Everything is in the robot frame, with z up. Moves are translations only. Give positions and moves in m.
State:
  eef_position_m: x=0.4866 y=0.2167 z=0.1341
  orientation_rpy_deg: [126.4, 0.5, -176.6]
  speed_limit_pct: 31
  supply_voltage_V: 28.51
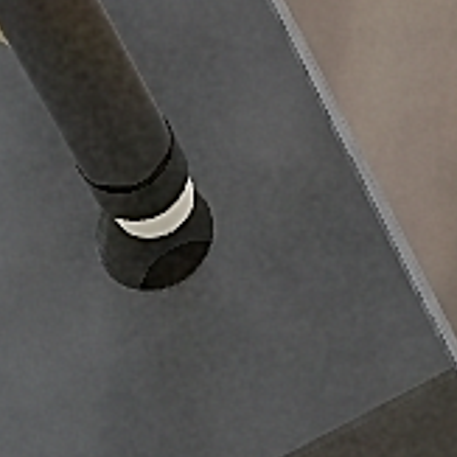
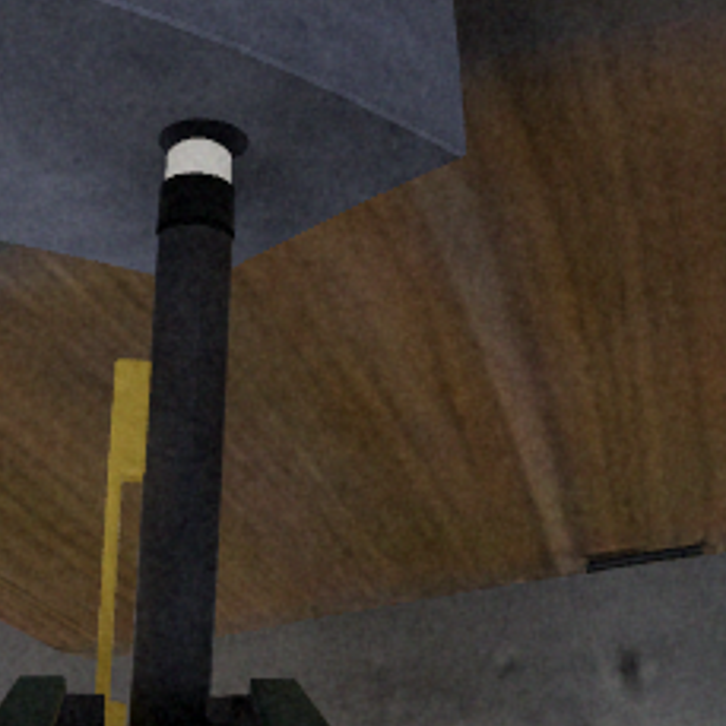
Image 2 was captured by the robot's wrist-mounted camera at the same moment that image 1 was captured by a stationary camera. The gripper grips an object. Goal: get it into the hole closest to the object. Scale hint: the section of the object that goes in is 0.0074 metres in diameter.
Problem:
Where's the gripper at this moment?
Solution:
x=0.4866 y=0.2167 z=0.1341
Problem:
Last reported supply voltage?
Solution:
28.51 V
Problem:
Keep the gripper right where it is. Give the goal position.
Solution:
x=0.4866 y=0.2167 z=0.1341
